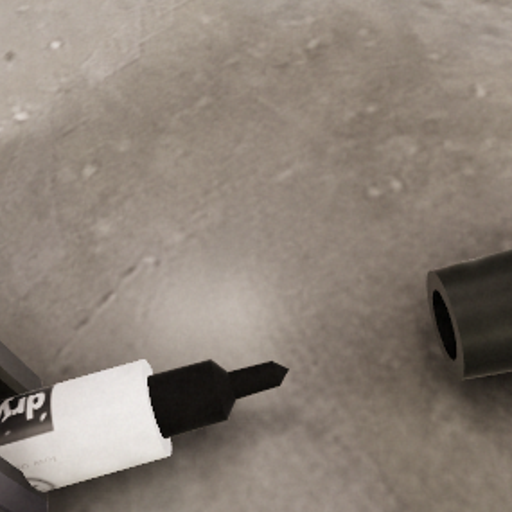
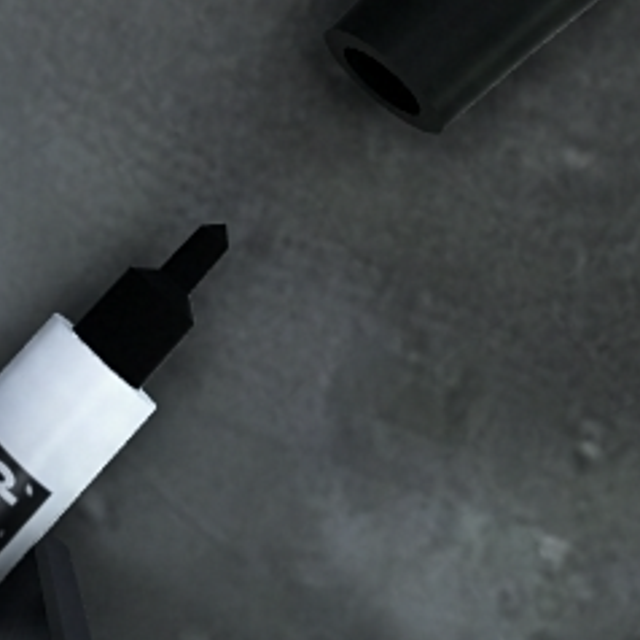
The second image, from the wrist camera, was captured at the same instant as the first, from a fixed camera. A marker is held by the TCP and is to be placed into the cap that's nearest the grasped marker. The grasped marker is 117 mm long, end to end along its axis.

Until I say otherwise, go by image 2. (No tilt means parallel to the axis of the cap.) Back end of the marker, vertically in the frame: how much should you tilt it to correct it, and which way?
4°, up
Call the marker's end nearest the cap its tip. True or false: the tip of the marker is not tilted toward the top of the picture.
False
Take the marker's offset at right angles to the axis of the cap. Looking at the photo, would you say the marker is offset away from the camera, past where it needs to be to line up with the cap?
Yes
